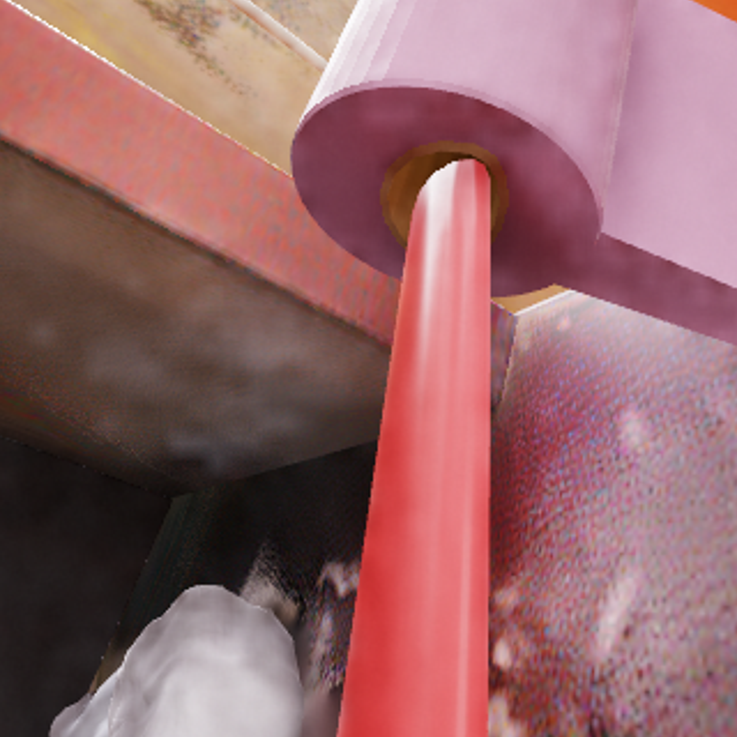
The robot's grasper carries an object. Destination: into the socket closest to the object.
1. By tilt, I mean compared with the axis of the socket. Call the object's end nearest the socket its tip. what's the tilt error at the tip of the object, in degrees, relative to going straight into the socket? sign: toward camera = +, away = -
-11°

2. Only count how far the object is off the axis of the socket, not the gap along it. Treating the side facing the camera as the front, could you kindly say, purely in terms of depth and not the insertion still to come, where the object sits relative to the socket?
In front of it

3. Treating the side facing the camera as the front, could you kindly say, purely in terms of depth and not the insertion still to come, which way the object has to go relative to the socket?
Toward the back

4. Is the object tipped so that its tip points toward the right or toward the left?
Its tip points toward the left.

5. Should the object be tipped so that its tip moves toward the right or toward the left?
Its tip should move toward the right.

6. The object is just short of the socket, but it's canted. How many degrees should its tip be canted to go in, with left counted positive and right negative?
-9°

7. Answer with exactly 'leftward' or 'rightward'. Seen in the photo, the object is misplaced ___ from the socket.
rightward
